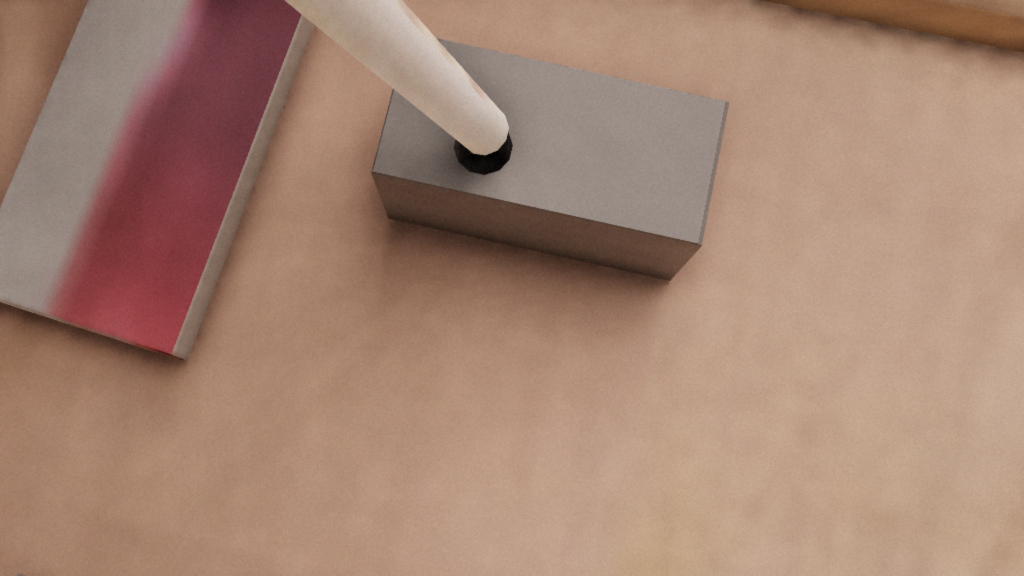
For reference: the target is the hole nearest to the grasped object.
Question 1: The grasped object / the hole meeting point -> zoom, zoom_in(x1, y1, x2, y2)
zoom_in(400, 70, 550, 220)
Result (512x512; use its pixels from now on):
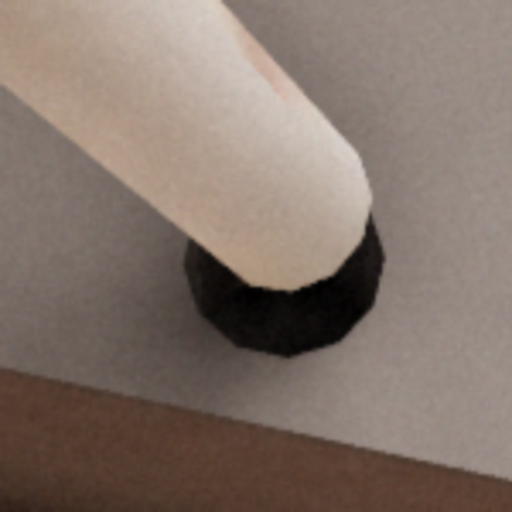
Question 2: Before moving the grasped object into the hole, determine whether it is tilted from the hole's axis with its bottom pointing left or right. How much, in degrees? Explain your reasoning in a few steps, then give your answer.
Bottom at (289, 207)
20 mm back along its center line: (144, 70)
If it were straight, that would be at (287, 57)
The difference has a component of 144.0 px left
At about 22.62 px/mm, that's 144.0 / 22.62 = 6.4 mm
Its back end leans asin(6.4 / 20) = 19° that way, so its bottom points right
Final answer: right, 19°
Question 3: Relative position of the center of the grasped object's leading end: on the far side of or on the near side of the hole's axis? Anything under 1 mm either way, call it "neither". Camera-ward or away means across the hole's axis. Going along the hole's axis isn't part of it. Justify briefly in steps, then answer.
Bottom at (289, 207), hole at (284, 260)
Gap along the axis ≈ 6.9 mm
Pushed straight in, it lands at (289, 252)
Its miss has a component of 8.0 px to the far side
Scale that way ≈ 18.58 px/mm
Offset = 8.0 / 18.58 = 0.4 mm
Final answer: neither
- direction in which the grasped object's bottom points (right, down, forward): [0.30, 0.16, 0.94]
